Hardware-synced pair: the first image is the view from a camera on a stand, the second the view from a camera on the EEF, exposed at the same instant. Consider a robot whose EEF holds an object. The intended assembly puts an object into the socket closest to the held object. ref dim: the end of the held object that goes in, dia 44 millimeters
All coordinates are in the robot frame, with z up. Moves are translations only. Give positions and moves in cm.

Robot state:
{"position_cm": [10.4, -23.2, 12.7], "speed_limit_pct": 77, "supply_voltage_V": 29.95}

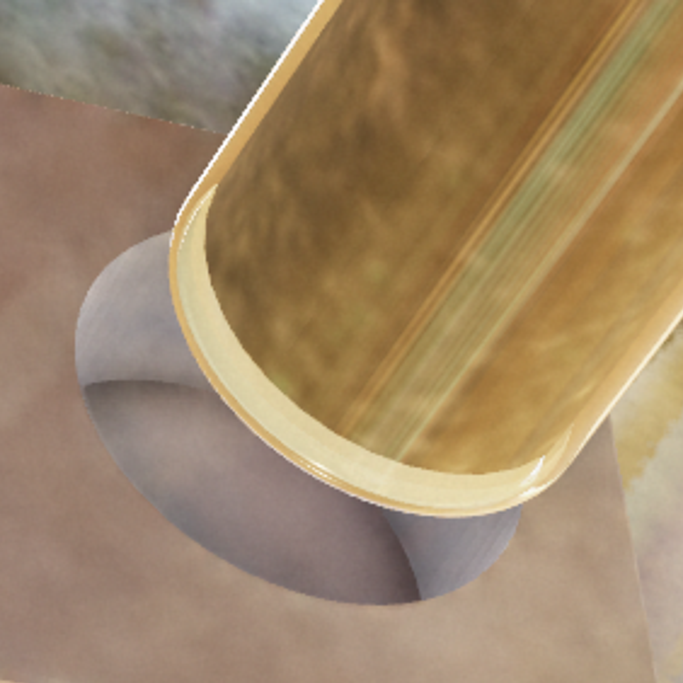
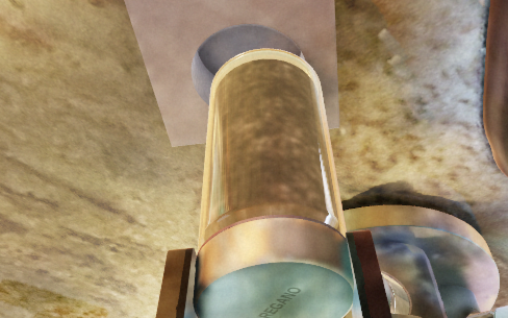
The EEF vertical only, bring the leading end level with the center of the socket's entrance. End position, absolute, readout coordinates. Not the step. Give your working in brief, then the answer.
Now at [10.4, -23.2, 12.7]
Move by [0.0, 0.0, -0.4]
x: 10.4 + 0.0 = 10.4
y: -23.2 + 0.0 = -23.2
z: 12.7 - 0.4 = 12.3
Final answer: [10.4, -23.2, 12.3]
